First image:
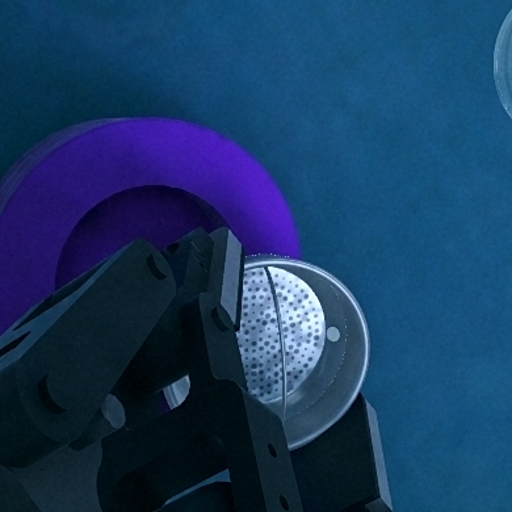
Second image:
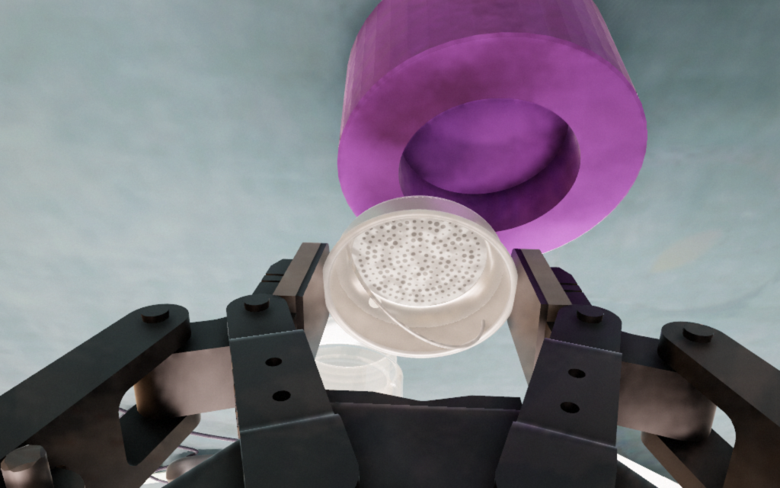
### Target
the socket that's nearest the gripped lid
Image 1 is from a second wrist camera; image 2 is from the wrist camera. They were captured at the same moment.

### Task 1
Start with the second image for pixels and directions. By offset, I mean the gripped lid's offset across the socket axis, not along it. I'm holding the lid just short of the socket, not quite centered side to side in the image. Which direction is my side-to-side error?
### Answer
Leftward.

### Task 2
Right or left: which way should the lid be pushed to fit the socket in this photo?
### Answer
It should be pushed to the right.

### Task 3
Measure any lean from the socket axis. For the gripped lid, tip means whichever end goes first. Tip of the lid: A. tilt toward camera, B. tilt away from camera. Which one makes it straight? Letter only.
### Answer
A

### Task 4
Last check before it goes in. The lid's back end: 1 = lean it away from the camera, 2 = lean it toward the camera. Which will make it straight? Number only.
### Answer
1

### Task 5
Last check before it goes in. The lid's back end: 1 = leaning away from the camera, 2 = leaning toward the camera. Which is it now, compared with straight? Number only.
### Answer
2

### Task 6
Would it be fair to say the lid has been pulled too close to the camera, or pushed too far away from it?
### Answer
pushed
